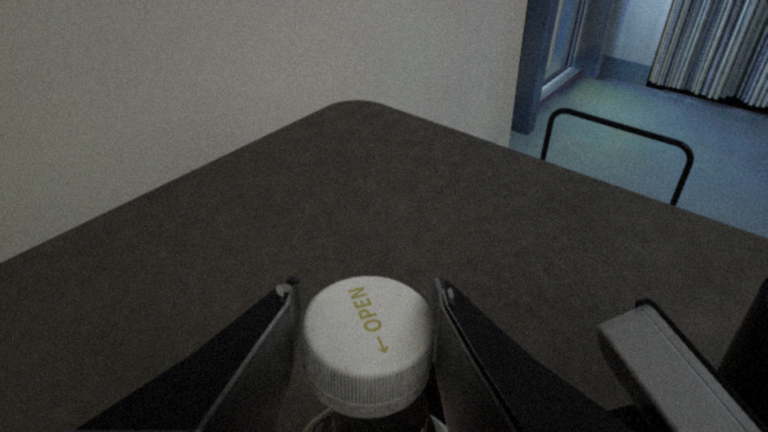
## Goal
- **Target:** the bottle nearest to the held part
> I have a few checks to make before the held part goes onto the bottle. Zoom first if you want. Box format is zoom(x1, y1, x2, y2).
zoom(260, 212, 480, 432)
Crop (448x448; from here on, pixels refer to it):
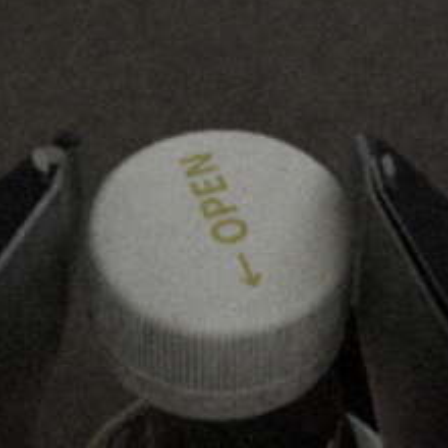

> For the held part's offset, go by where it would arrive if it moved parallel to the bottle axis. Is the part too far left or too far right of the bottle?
left

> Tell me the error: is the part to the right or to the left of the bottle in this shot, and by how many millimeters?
To the left, 3.4 millimeters

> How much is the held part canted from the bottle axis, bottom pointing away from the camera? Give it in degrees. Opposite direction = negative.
0

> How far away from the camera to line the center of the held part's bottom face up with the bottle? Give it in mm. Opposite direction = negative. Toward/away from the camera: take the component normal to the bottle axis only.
-2.1

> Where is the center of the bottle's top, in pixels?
(245, 395)

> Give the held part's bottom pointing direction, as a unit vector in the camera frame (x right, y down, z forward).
[-0.02, 0.80, 0.60]

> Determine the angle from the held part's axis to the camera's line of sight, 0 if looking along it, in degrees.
38

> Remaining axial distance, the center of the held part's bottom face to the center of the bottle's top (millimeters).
14.6 mm

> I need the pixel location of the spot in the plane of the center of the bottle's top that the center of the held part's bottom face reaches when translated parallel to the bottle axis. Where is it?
(218, 380)

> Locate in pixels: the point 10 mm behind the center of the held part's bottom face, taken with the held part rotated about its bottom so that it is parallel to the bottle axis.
(220, 249)
